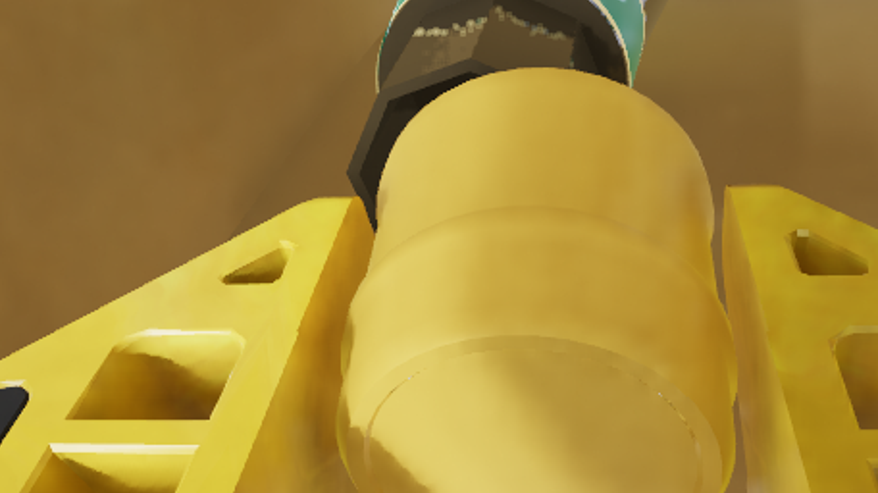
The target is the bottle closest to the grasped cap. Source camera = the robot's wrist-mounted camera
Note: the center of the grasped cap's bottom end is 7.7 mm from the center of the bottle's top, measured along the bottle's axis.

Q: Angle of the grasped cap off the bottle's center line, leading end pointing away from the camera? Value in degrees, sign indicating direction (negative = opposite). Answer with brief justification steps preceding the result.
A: If it were straight, the grasped cap would be seen about 25° from end-on
It's seen about 38° from end-on
Its rear end leans 38 - 25 = 13° farther from the camera, so its leading end points closer to the camera
Answer: -13
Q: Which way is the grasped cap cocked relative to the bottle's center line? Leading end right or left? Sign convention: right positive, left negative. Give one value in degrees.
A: -5
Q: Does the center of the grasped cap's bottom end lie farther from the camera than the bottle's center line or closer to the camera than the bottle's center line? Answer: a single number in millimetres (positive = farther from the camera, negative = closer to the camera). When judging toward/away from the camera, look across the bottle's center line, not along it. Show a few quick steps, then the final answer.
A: Leading end at x=542, y=206, bottle at x=469, y=180
Gap along the axis ≈ 7.7 mm
Pushed straight on, it lands at x=547, y=177
Its miss has a component of 23.2 px closer to the camera
Scale that way ≈ 8.22 px/mm
Offset = 23.2 / 8.22 = 2.8 mm
Answer: -2.8
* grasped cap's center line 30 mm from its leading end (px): x=531, y=431
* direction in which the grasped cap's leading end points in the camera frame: [0.12, -0.58, 0.81]
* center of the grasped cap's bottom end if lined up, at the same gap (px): x=459, y=210
